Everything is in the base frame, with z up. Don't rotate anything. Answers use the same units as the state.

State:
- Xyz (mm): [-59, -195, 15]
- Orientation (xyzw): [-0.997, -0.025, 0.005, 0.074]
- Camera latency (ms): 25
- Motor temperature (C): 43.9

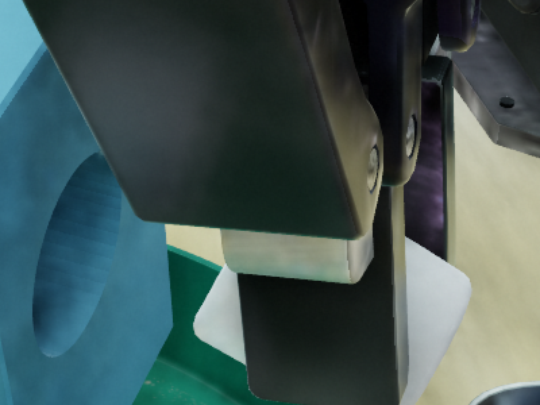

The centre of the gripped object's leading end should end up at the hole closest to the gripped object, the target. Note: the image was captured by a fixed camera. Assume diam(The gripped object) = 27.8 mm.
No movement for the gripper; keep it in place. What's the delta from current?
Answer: [0, 0, 0]
